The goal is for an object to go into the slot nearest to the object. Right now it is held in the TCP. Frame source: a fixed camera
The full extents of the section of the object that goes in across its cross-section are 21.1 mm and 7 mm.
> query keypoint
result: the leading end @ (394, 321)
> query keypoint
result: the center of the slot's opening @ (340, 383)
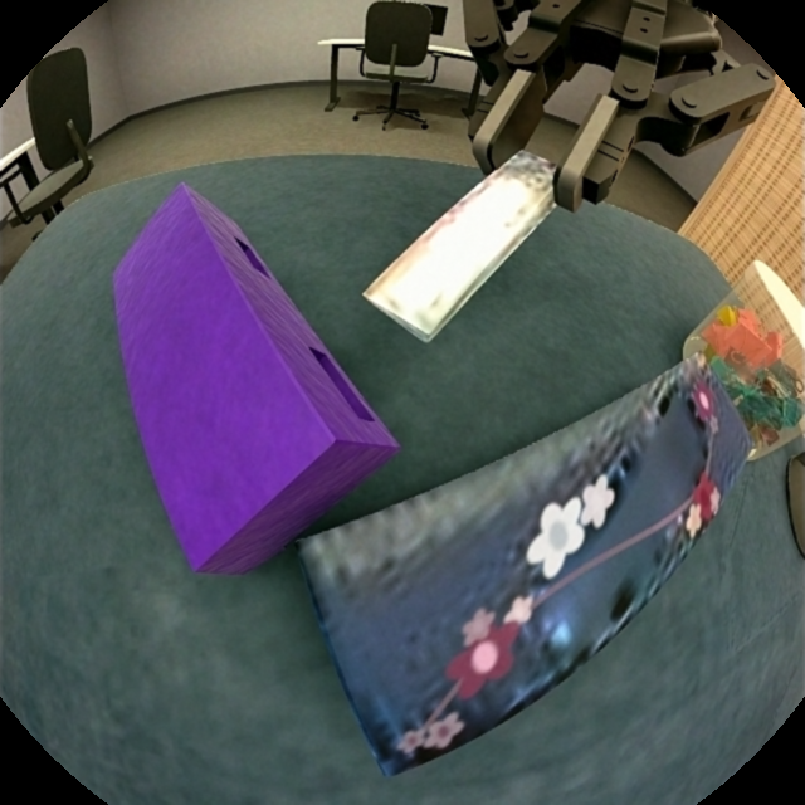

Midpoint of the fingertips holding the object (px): (535, 163)
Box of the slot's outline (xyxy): [309, 347, 373, 421]
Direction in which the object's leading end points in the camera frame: [-0.63, 0.76, -0.16]
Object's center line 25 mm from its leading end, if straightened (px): (473, 252)
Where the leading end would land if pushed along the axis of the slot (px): (335, 375)

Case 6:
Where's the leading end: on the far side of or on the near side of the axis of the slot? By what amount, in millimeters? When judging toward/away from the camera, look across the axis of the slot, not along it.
1 mm to the far side

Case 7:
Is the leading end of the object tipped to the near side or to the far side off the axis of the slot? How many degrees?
18° to the near side

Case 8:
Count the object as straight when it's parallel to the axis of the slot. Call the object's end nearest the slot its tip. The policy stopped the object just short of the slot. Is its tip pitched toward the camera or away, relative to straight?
Its tip is pitched toward the camera.

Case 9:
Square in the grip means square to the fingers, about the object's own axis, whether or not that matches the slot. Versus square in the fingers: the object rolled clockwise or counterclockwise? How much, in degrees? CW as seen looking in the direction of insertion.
1° counterclockwise

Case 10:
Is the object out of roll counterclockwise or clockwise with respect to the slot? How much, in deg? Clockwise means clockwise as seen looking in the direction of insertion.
1° counterclockwise

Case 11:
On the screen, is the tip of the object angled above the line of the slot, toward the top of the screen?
No

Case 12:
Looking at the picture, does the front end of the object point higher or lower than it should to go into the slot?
lower
